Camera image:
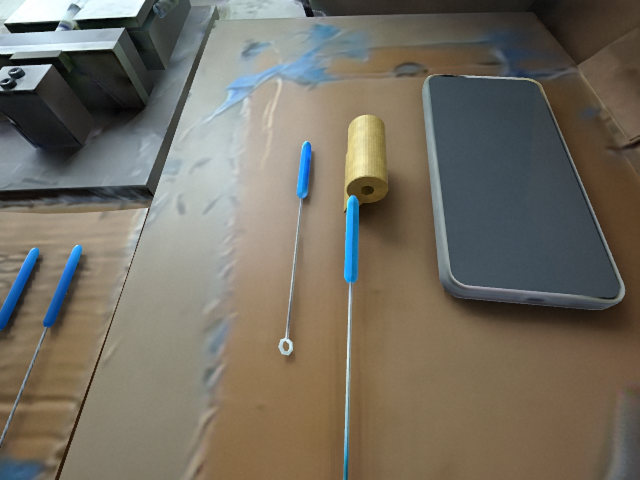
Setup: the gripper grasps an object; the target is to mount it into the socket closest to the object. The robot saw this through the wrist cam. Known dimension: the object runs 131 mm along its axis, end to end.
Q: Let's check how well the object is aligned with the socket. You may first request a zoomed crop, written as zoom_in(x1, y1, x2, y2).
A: zoom_in(300, 140, 400, 240)
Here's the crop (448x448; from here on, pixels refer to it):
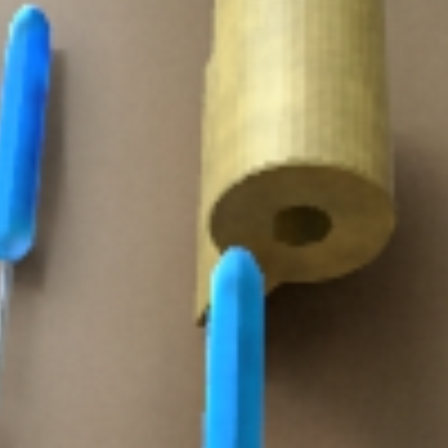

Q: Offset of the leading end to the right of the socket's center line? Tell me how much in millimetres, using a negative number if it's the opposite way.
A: -6.9

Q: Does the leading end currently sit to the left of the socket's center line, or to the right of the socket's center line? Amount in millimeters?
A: left, 6.9 mm
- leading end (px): x=238, y=255
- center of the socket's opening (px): x=300, y=226
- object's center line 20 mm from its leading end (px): x=233, y=411
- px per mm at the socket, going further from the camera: 5.8
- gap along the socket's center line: 4.4 mm
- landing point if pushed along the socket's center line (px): x=238, y=224
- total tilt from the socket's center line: 3.2 degrees
